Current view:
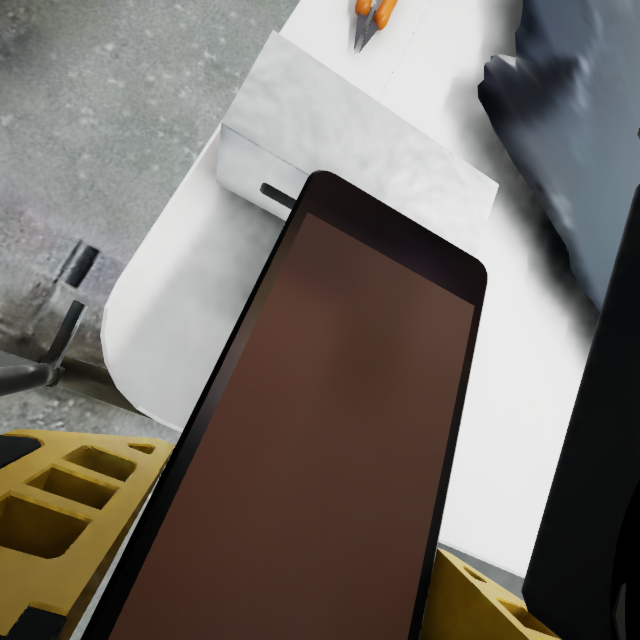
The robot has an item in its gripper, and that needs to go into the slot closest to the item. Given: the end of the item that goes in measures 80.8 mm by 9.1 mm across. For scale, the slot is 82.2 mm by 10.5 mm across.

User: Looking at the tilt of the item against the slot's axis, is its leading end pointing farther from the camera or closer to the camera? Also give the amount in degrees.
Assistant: farther, 10 deg

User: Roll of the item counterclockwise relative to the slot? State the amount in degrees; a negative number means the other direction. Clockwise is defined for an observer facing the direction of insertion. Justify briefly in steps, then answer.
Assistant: Across its leading end, its midline runs from x=321, y=172 to x=478, y=265
Matched to the slot, that would run from x=322, y=170 to x=476, y=266
So it's rolled about 2° counterclockwise
Answer: 2

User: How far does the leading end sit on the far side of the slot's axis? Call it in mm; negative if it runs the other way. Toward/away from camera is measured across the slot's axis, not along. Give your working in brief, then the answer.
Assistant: Leading end at x=404, y=221, slot at x=340, y=231
Gap along the axis ≈ 1.4 mm
Pushed straight in, it lands at x=405, y=218
Its miss has a component of 35.4 px closer to the camera
Scale that way ≈ 1.18 px/mm
Offset = 35.4 / 1.18 = 30.0 mm
Answer: -30.0

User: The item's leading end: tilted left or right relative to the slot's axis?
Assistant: left

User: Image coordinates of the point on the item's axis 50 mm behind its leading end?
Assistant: x=367, y=333

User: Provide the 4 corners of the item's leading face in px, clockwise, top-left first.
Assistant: x=325, y=164, x=486, y=261, x=470, y=269, x=317, y=179

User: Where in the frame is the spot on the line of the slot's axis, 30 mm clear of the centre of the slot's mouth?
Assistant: x=316, y=286

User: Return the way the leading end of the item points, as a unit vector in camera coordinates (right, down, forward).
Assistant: [0.33, -0.86, 0.39]

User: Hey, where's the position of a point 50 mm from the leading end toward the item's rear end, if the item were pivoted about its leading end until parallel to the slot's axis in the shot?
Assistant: x=359, y=338
